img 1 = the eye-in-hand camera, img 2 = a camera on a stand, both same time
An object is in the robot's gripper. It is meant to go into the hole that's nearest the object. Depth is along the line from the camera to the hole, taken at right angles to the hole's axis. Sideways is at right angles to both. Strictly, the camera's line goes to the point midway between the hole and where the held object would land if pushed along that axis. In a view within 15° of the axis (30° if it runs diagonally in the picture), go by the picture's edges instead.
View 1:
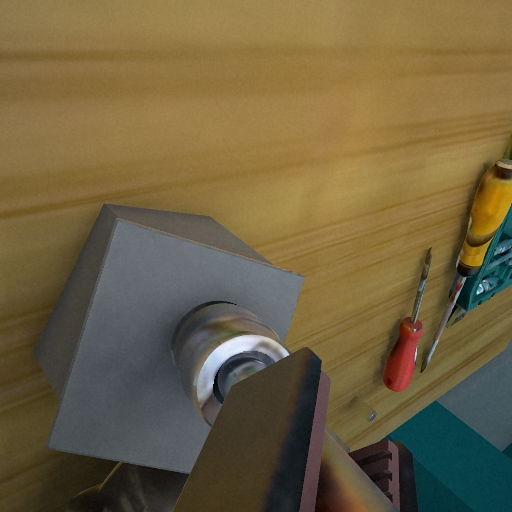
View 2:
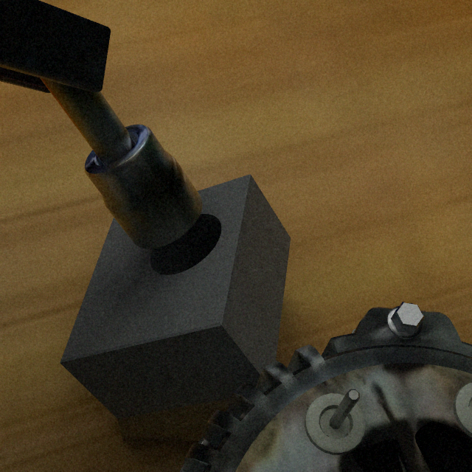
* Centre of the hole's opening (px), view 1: (217, 345)
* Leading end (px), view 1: (221, 349)
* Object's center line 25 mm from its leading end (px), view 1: (238, 372)
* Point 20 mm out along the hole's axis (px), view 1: (228, 362)
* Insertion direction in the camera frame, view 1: [-0.25, -0.08, 0.97]
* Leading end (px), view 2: (168, 220)
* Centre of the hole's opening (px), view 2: (185, 243)
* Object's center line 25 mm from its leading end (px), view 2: (132, 171)
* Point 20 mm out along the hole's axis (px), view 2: (158, 207)
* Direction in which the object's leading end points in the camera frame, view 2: [0.46, 0.69, 0.56]
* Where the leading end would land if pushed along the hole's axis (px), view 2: (183, 241)
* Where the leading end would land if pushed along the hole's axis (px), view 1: (215, 340)
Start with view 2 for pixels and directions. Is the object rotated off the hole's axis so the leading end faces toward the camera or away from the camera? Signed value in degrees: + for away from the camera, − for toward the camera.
-1
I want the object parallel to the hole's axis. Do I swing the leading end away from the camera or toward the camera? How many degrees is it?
Away, 1°
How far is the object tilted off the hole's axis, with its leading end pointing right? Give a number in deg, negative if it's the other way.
-1
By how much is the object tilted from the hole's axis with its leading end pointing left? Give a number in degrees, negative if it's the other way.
+1
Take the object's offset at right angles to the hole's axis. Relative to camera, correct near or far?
Near
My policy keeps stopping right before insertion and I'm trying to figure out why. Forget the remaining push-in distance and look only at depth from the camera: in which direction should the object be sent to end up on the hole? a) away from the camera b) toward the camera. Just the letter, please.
b
